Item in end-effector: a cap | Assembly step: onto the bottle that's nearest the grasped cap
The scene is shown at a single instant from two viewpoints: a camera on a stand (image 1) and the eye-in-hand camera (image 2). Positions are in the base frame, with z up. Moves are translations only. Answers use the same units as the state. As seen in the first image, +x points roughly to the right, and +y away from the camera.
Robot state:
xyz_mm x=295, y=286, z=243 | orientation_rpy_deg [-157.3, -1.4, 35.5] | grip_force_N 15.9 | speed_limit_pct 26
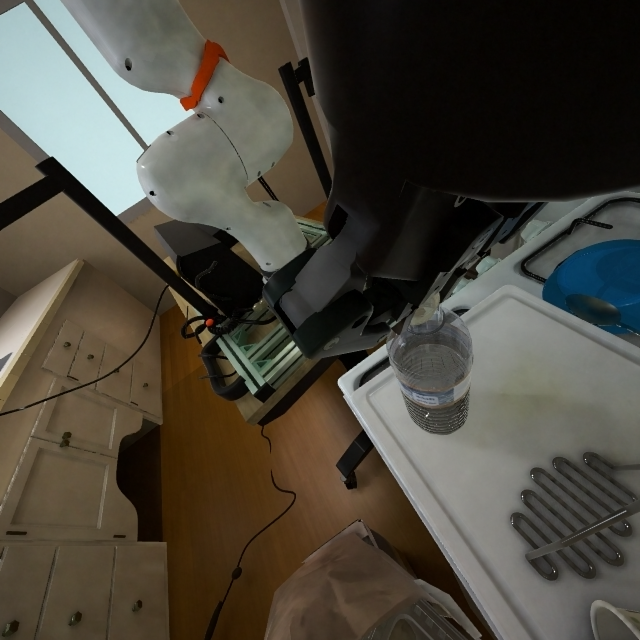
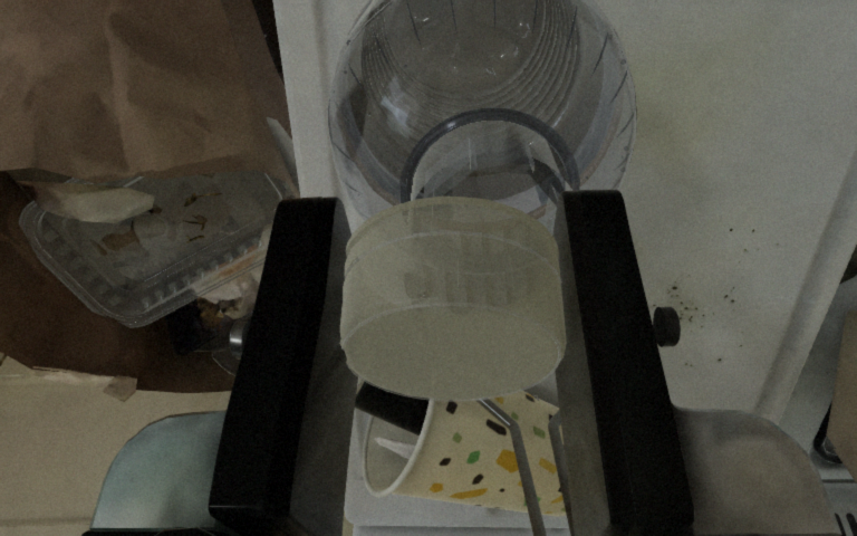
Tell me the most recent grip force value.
15.9 N
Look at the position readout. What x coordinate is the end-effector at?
295 mm
